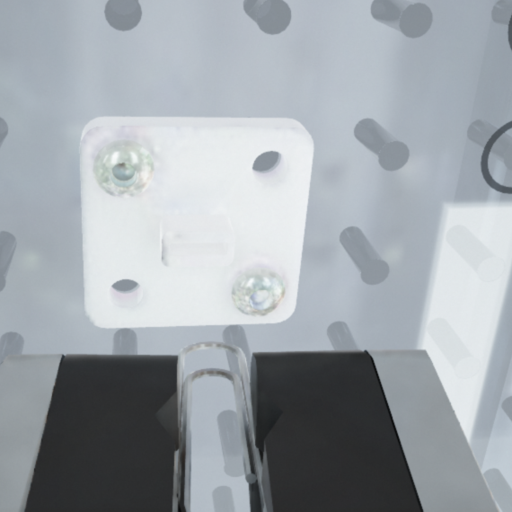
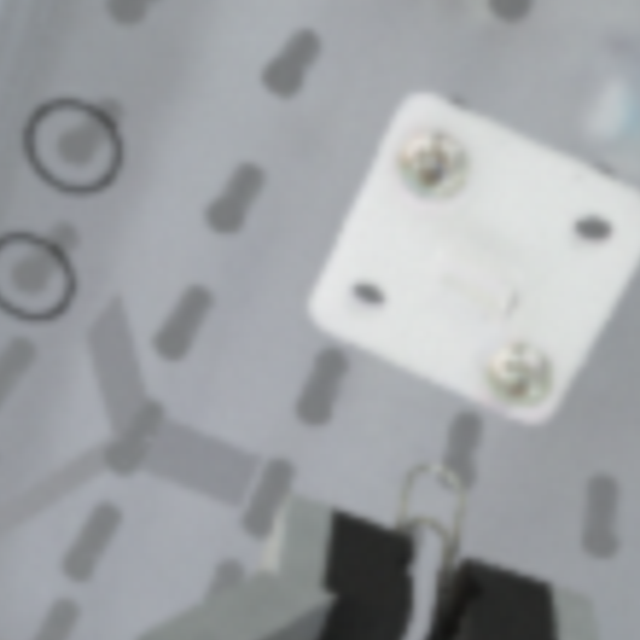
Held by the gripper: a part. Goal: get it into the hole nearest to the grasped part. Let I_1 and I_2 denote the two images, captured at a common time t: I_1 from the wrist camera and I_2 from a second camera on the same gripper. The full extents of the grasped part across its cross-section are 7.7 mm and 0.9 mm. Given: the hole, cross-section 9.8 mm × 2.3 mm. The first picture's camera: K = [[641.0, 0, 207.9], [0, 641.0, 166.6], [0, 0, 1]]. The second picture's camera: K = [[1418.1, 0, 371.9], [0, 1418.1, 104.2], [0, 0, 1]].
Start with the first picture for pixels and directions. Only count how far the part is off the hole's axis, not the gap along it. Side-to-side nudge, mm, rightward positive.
1.0 mm
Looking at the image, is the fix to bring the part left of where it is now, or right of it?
The fix is to bring it right.
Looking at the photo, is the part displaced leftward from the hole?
Yes
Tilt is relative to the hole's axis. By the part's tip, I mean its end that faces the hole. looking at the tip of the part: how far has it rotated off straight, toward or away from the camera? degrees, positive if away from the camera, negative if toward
+17.1°
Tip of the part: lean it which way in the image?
Left
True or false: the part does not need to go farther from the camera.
False
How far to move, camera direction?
6.1 mm away from the camera.
